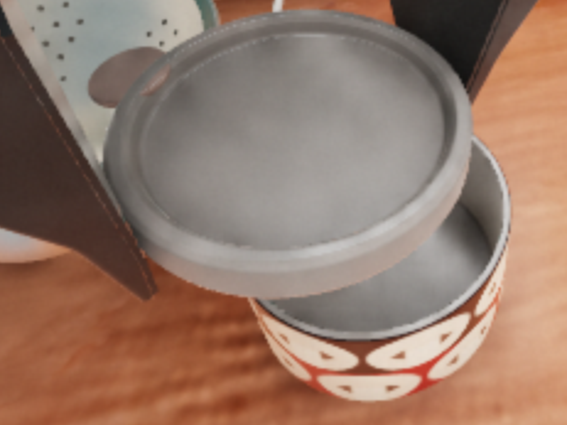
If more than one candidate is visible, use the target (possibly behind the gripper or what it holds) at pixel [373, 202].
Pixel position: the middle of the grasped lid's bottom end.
(302, 143)

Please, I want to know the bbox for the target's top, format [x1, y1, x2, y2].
[228, 103, 511, 341]

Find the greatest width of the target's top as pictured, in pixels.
287 px

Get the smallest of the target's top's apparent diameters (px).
236 px

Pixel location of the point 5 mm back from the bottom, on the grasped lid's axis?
(300, 125)

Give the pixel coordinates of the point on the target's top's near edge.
(403, 337)

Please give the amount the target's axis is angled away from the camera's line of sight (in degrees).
35.4°

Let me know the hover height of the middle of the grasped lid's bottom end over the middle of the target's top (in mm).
22.4 mm

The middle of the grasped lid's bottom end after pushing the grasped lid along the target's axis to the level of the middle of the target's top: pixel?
(317, 208)

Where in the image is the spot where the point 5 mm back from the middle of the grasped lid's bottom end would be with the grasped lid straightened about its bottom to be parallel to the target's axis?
(298, 126)

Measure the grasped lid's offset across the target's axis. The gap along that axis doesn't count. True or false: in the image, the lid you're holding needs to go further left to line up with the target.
False

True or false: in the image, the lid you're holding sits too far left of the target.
True

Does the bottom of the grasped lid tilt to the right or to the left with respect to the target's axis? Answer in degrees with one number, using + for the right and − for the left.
-4.2

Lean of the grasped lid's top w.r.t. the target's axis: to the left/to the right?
right
